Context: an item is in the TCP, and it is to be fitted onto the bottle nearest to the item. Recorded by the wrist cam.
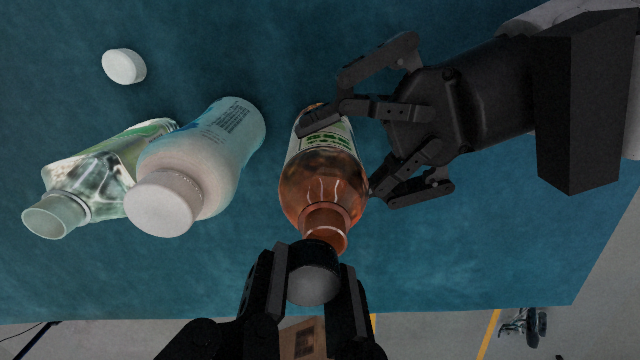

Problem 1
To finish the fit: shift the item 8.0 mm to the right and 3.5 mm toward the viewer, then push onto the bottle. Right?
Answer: No. Tilt the item's tail end 4° to the left, pivoting on its leading end. Then make that move, and slide it straight on.
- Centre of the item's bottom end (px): (309, 260)
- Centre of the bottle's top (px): (324, 243)
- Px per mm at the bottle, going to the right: 1.8
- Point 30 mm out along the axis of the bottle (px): (325, 291)
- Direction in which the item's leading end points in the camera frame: [-0.06, -0.48, 0.87]
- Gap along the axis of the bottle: 8.5 mm
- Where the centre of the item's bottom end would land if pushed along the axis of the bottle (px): (310, 248)
